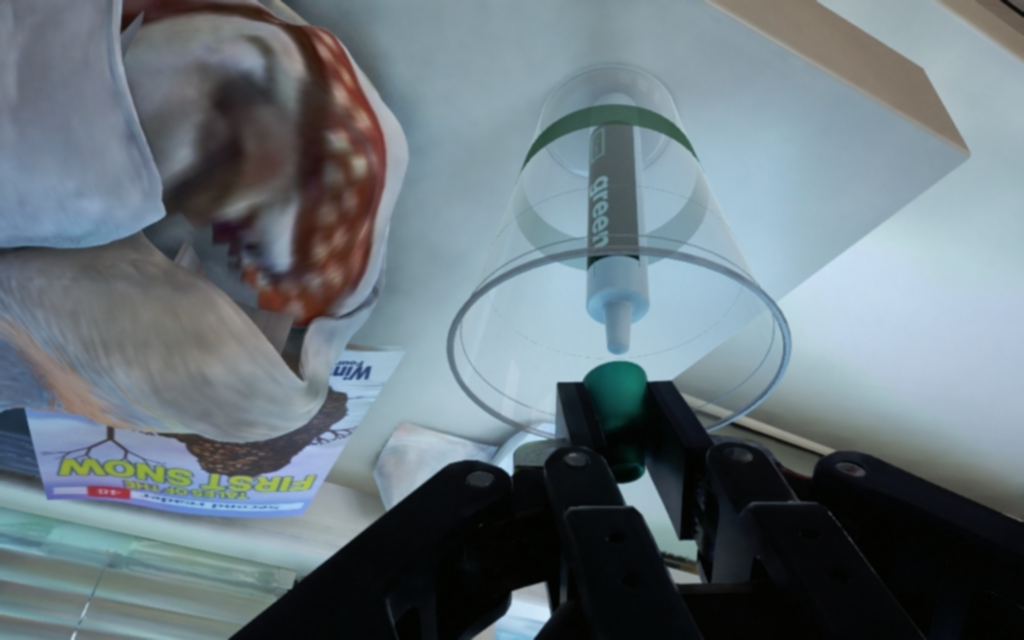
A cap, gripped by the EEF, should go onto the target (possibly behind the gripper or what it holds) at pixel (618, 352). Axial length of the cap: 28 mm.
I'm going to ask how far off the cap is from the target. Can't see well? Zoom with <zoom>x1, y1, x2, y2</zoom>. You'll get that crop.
<zoom>500, 320, 670, 490</zoom>
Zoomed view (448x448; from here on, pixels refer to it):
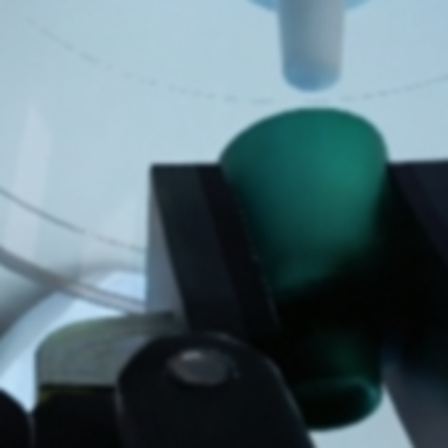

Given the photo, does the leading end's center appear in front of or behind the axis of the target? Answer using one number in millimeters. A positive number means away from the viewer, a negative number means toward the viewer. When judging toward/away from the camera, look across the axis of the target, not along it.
0.9

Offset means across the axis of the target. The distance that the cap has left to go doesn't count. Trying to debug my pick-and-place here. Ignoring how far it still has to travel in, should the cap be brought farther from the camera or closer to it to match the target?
Closer

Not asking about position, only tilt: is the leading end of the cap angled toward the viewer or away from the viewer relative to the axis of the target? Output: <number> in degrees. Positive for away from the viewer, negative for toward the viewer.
4

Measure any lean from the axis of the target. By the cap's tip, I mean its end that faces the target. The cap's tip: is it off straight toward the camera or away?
Away, by 4°.

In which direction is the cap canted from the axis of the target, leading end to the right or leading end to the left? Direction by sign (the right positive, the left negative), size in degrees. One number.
-4

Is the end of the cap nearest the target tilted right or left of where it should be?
left

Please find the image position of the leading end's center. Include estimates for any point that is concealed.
(298, 159)

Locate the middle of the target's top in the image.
(312, 86)

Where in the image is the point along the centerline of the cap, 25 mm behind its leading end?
(324, 379)

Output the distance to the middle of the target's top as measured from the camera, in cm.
18.0 cm

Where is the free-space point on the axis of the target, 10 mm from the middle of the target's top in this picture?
(315, 168)

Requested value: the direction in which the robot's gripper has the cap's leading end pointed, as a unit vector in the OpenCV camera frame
[0.01, -0.73, 0.69]

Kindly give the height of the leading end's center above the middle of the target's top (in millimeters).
8.3 mm

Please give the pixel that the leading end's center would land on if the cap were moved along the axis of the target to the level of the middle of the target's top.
(296, 91)
